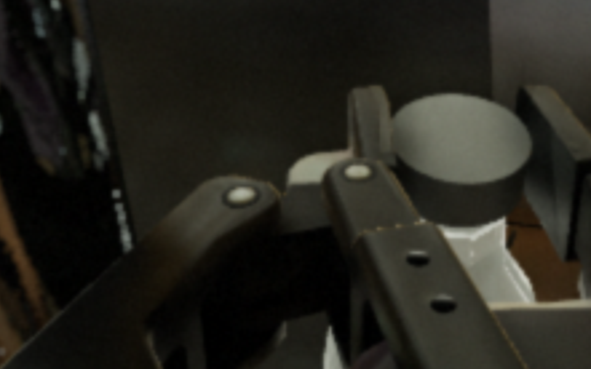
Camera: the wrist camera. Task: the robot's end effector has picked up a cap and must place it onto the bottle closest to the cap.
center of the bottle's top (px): (454, 200)
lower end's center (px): (454, 178)
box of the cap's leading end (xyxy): [386, 136, 522, 227]
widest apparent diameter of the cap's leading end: 137 px
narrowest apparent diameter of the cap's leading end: 90 px
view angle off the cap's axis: 48.8°
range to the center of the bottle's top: 17.9 cm
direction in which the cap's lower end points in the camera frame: [-0.03, 0.82, 0.56]
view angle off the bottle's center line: 46.3°
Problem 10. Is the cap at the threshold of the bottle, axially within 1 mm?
no
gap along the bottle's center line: 11.0 mm
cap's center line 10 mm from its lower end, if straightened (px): (458, 143)
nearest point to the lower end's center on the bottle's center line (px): (458, 164)
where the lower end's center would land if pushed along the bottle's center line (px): (449, 214)
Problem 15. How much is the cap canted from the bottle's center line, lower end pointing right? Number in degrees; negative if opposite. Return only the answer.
0.2
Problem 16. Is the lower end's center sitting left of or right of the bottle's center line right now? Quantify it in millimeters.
left, 0.6 mm
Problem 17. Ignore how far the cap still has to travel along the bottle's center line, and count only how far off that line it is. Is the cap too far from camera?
No
